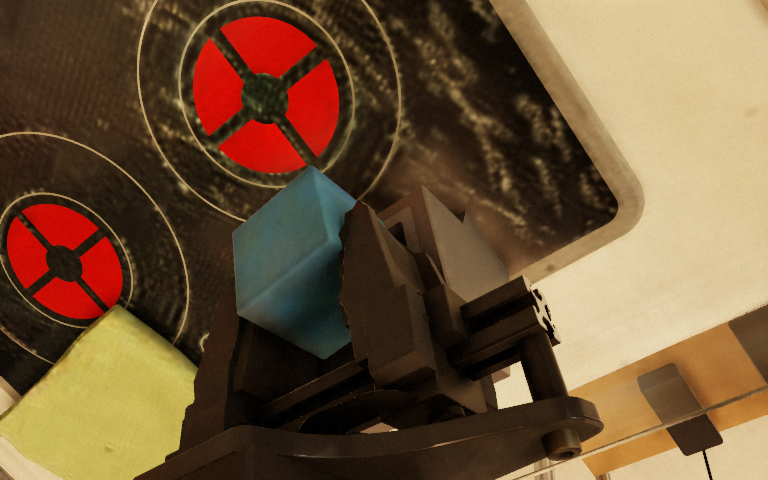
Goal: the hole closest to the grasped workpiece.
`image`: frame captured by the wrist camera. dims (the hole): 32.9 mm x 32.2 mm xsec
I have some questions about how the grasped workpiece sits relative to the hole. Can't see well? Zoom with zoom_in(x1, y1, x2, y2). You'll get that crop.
zoom_in(220, 180, 470, 430)
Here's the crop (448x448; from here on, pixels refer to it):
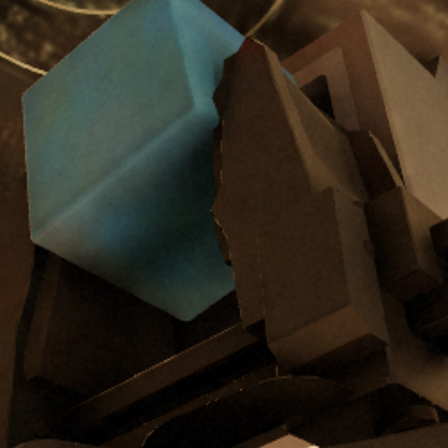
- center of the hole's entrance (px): (255, 199)
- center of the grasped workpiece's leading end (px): (244, 196)
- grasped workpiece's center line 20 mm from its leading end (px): (153, 135)
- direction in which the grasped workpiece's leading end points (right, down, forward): [0.61, 0.48, 0.63]
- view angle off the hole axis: 49 degrees
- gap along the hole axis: 2.3 mm
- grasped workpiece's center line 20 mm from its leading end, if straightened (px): (154, 135)
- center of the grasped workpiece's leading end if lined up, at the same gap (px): (246, 193)
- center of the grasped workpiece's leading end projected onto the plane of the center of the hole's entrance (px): (254, 203)
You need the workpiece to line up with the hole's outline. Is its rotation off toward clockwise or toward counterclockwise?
It's off toward counterclockwise.
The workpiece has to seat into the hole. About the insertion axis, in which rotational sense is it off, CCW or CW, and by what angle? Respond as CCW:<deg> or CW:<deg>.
CCW:8
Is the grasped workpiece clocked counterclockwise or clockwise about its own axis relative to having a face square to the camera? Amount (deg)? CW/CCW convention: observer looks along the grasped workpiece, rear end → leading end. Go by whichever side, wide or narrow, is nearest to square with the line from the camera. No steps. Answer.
29 degrees clockwise
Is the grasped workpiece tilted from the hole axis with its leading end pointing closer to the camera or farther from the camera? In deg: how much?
0 degrees
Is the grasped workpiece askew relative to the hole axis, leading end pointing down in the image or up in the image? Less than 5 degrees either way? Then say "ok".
ok
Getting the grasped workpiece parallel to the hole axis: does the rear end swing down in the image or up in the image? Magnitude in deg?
0 degrees
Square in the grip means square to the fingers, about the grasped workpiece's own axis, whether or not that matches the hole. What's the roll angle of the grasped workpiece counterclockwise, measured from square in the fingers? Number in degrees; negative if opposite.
+9
